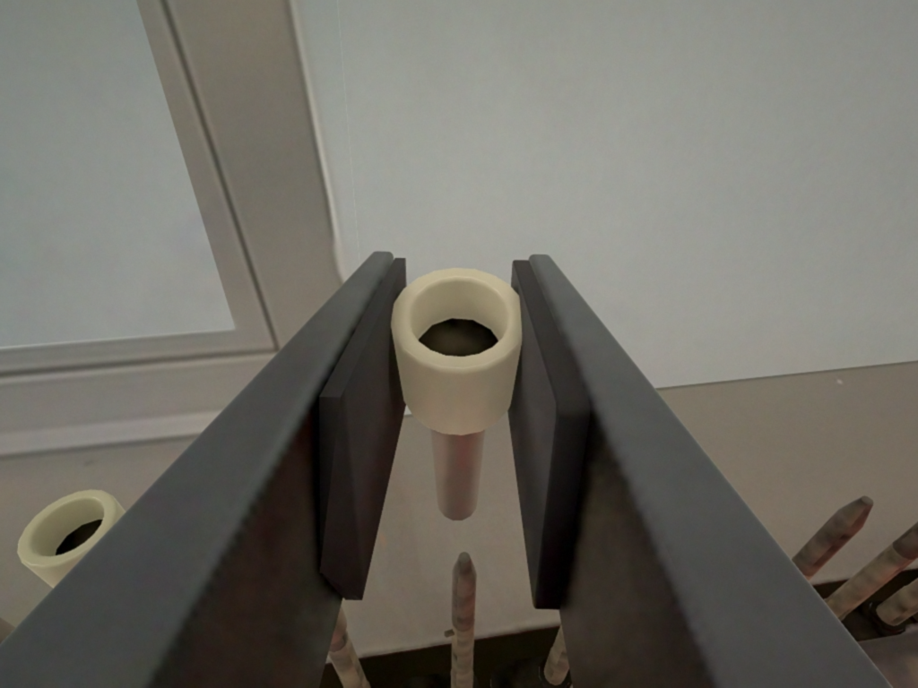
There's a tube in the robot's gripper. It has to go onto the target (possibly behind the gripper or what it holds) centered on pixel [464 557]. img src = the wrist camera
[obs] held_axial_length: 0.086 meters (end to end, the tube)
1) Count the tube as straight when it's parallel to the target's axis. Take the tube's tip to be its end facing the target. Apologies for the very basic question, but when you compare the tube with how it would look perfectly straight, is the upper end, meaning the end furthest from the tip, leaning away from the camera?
No
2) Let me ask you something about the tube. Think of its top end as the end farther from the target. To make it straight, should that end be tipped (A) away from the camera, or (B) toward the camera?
A
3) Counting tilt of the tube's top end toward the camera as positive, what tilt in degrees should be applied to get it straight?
-14°
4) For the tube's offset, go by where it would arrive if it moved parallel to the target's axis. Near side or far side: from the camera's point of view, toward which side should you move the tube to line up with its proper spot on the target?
Near side
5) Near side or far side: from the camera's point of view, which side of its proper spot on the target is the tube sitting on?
Far side
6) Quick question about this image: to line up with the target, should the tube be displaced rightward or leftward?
It should be displaced rightward.
